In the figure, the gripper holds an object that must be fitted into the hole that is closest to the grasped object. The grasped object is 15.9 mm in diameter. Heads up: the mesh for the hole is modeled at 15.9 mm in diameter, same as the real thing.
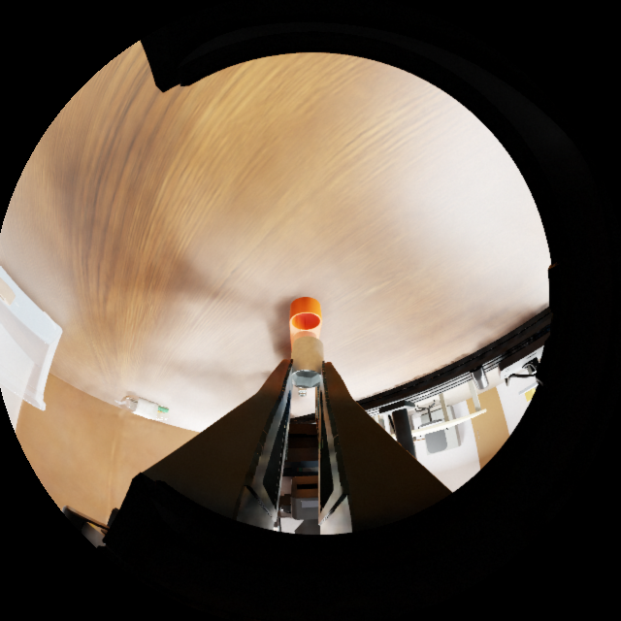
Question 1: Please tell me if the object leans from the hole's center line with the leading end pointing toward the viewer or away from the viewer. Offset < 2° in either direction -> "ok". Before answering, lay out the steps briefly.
If it were straight, the object would be seen about 61° from end-on
It's seen about 47° from end-on
Its tail end leans 61 - 47 = 14° toward the viewer, so its leading end points away from the viewer
Answer: Away

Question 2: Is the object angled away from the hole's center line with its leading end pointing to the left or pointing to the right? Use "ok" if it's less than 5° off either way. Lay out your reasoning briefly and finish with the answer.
Leading end at (308, 346)
20 mm back along its center line: (306, 378)
If it were straight, that would be at (309, 383)
The difference has a component of 2.6 px to the left
At about 2.2 px/mm, that's 2.6 / 2.2 = 1.2 mm
Its tail end leans asin(1.2 / 20) = 3° that way, so its leading end points to the right
Answer: ok

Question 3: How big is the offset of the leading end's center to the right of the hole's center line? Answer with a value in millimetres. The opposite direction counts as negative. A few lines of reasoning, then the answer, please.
Leading end at (308, 346), hole at (305, 321)
Gap along the axis ≈ 17.9 mm
Pushed straight in, it lands at (306, 318)
Its miss has a component of 1.2 px to the right
Scale that way ≈ 1.78 px/mm
Offset = 1.2 / 1.78 = 0.7 mm
Answer: 0.7

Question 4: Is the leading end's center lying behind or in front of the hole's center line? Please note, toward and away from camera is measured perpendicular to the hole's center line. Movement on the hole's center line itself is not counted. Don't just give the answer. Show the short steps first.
Leading end at (308, 346), hole at (305, 321)
Gap along the axis ≈ 17.9 mm
Pushed straight in, it lands at (306, 318)
Its miss has a component of 3.6 px toward the viewer
Scale that way ≈ 1.05 px/mm
Offset = 3.6 / 1.05 = 3.4 mm
Answer: In front
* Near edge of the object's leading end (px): (307, 335)
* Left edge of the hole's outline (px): (291, 322)
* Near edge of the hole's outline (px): (305, 313)
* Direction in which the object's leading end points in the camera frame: [0.02, -0.61, 0.79]
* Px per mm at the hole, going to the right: 1.8
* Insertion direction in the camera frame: [-0.04, -0.78, 0.63]
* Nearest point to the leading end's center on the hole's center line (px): (306, 349)
